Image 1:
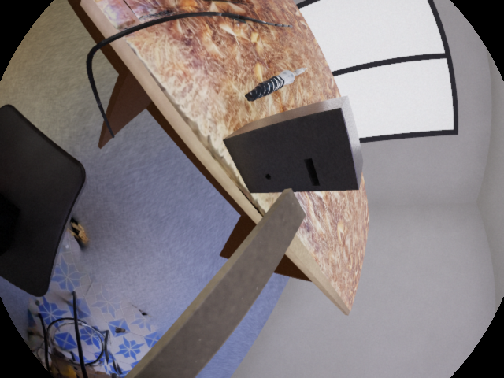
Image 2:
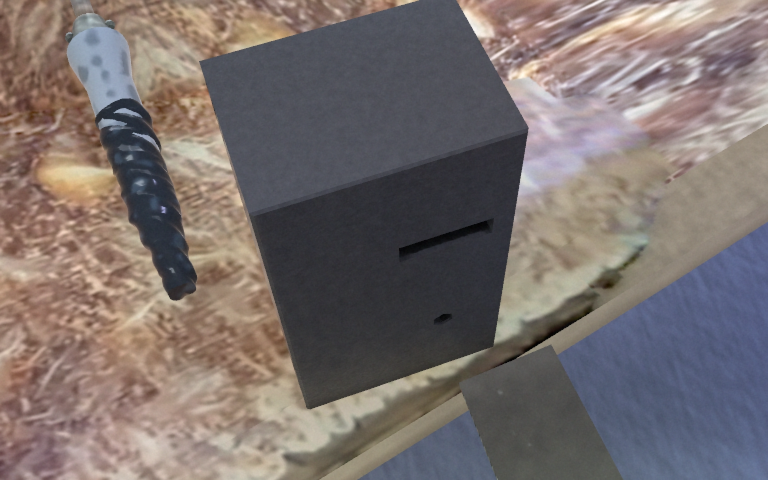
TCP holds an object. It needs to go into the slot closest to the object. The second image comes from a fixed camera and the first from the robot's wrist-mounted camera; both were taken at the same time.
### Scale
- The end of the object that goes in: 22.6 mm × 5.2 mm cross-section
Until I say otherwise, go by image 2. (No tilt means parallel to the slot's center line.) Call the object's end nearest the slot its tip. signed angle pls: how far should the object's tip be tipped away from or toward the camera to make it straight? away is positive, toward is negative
+3°

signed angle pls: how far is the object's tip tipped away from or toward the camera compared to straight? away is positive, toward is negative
-3°
